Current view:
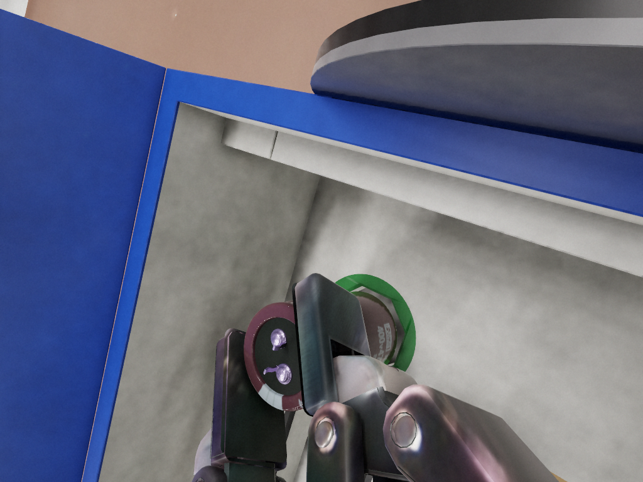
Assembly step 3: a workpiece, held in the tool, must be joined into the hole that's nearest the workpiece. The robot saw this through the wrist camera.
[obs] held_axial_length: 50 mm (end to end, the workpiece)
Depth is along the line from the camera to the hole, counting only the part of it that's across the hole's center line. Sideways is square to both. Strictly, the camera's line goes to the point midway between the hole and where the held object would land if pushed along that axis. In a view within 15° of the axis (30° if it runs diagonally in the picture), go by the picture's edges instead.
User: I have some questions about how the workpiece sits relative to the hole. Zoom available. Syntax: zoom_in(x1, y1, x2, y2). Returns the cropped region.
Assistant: zoom_in(200, 200, 430, 430)
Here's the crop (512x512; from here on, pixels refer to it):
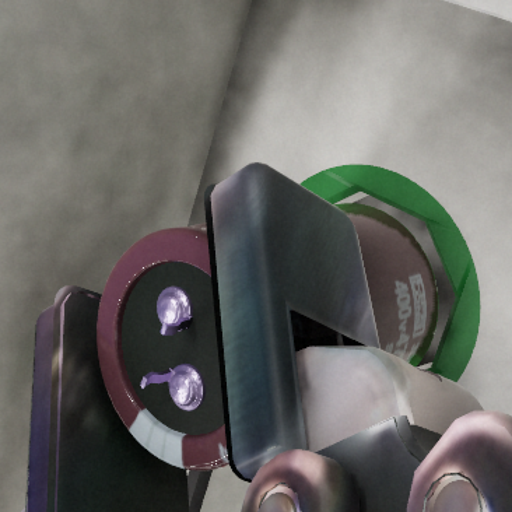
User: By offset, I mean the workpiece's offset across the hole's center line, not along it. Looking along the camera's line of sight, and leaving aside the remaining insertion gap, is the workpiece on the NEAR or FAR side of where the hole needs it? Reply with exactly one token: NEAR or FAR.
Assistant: NEAR
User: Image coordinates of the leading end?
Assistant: [359, 293]
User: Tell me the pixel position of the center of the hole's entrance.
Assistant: [360, 290]
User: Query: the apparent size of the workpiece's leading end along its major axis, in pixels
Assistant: 185 px
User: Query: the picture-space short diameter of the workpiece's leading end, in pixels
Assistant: 153 px
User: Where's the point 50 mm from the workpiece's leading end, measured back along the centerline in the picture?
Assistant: [156, 355]
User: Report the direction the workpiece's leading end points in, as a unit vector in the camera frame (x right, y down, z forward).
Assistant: [0.58, 0.03, 0.81]
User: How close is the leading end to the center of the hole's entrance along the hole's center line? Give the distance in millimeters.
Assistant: 4.9 mm
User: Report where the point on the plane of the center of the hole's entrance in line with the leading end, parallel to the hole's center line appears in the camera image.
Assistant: [373, 288]
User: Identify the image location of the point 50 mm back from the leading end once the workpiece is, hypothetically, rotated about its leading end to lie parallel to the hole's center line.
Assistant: [158, 361]
